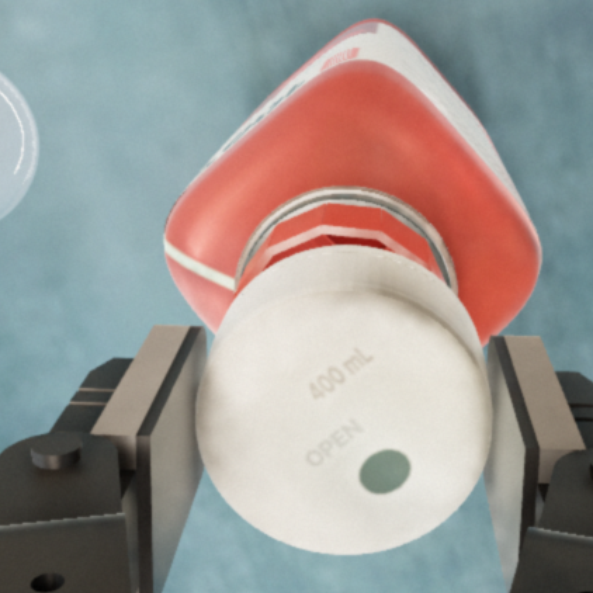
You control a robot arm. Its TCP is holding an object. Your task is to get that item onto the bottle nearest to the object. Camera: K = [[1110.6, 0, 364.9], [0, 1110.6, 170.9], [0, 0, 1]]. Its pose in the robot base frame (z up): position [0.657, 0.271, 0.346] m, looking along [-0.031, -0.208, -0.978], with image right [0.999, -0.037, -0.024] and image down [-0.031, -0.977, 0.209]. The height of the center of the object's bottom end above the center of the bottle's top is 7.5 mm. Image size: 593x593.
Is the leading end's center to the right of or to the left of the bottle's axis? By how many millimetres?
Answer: right, 2 mm
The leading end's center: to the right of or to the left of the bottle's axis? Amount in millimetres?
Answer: right, 2 mm
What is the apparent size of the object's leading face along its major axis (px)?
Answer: 271 px
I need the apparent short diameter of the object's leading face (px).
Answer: 246 px
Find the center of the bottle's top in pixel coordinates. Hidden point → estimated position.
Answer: (339, 332)
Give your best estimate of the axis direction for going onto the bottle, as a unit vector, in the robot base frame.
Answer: [0.00, 0.00, -1.00]
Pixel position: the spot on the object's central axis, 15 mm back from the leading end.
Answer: (344, 420)
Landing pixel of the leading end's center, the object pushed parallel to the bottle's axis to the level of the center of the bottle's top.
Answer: (349, 353)
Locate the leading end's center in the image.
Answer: (347, 371)
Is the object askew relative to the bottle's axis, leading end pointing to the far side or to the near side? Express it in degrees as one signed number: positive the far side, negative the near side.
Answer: -3
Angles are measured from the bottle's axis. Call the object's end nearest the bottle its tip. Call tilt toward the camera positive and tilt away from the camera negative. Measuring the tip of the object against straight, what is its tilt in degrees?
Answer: +3°
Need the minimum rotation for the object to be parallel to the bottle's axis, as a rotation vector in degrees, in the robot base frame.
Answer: [-4, 0, 0]
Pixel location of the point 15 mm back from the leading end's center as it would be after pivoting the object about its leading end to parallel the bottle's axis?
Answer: (343, 414)
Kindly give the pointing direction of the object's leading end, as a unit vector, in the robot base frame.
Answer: [-0.01, 0.06, -1.00]
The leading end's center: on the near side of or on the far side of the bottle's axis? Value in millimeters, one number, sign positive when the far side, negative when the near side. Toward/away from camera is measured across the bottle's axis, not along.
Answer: 3
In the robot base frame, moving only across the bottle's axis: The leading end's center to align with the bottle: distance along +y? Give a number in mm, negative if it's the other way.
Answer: 3
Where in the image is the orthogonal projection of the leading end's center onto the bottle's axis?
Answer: (337, 350)
